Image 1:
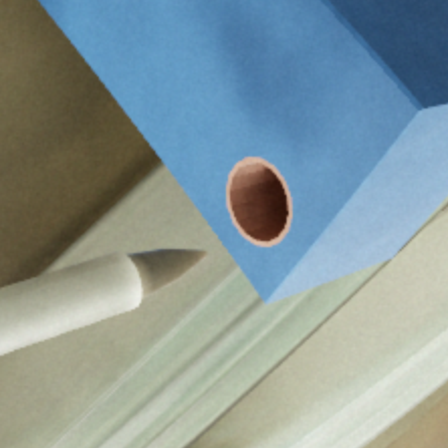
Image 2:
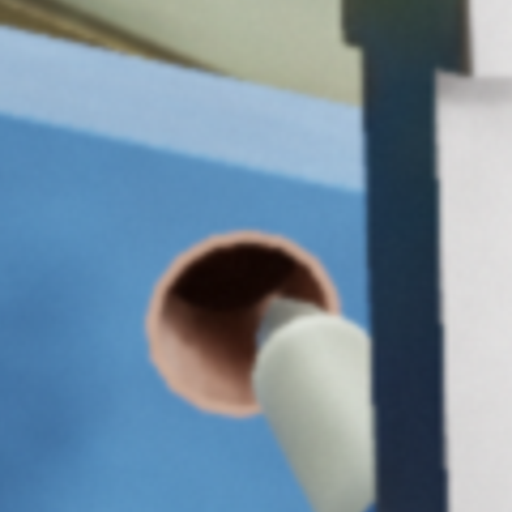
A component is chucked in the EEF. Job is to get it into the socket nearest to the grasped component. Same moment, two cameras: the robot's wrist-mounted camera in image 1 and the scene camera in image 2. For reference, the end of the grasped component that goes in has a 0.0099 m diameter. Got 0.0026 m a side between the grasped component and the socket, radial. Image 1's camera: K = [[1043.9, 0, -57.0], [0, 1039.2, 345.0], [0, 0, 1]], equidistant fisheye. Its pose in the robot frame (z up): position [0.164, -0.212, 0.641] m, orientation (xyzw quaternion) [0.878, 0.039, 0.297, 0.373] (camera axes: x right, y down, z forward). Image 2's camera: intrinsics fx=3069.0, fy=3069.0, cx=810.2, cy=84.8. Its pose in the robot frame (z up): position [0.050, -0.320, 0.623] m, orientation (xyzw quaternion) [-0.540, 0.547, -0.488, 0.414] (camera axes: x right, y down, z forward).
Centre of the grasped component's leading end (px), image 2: [276, 304]

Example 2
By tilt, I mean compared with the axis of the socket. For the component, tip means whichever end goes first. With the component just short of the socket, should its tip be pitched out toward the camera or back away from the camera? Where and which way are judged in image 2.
Back away from the camera

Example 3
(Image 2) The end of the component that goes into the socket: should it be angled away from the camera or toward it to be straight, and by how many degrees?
Away from the camera, 5°
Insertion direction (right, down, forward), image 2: [-0.24, -0.19, 0.95]
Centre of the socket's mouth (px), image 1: [258, 202]
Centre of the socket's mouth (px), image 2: [244, 324]
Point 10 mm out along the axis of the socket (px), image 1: [221, 212]
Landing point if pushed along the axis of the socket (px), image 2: [260, 247]
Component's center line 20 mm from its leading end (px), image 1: [109, 285]
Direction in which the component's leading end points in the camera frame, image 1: [0.90, -0.30, 0.32]

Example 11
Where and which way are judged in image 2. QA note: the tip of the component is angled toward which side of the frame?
Left

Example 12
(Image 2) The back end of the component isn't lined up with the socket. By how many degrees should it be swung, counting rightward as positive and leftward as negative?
-5°
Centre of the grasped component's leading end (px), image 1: [205, 253]
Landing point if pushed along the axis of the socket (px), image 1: [280, 230]
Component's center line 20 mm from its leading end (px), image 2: [324, 388]
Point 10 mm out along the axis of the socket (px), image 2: [251, 355]

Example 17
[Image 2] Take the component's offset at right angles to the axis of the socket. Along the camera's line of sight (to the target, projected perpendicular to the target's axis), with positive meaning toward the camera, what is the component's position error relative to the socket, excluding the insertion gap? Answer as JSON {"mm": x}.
{"mm": 7}

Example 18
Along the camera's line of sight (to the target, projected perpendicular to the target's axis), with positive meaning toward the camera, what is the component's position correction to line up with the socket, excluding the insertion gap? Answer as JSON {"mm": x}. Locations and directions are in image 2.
{"mm": -7}
